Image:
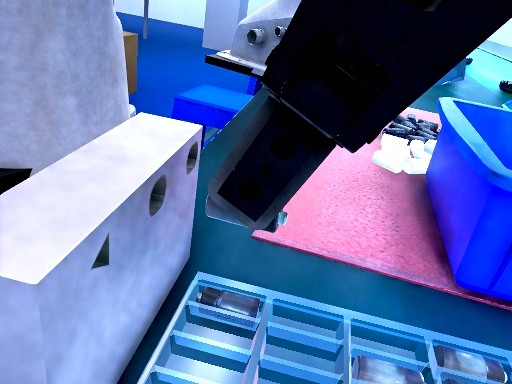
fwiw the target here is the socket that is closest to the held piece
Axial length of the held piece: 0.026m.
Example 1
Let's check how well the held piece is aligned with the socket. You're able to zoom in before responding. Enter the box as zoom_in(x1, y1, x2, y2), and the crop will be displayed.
zoom_in(90, 110, 300, 320)
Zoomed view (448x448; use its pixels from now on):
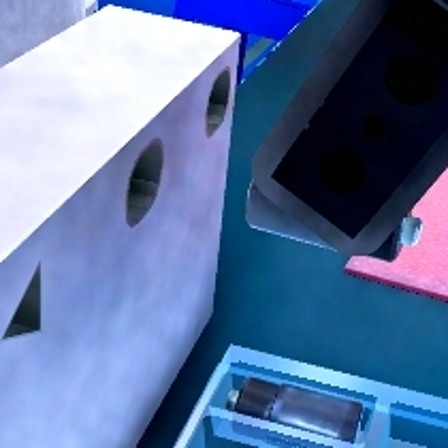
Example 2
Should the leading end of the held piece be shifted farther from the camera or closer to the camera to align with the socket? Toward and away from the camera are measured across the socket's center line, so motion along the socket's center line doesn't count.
Closer
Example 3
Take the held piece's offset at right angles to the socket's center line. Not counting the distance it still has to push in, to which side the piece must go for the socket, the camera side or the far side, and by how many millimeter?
To the camera side, 1.7 mm.
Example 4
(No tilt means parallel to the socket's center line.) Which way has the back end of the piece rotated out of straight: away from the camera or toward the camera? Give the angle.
Toward the camera, 5°
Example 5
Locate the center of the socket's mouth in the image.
(145, 182)
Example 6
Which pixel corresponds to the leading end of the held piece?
(259, 190)
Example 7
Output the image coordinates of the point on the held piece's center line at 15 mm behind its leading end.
(348, 214)
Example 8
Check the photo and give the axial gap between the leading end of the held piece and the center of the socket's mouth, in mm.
17.7
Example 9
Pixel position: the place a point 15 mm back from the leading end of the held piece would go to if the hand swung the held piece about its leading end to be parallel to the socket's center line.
(350, 211)
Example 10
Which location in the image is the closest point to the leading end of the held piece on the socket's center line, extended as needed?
(252, 207)
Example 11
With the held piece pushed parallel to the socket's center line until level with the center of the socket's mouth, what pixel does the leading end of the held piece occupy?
(152, 165)
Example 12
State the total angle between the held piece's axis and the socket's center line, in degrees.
6
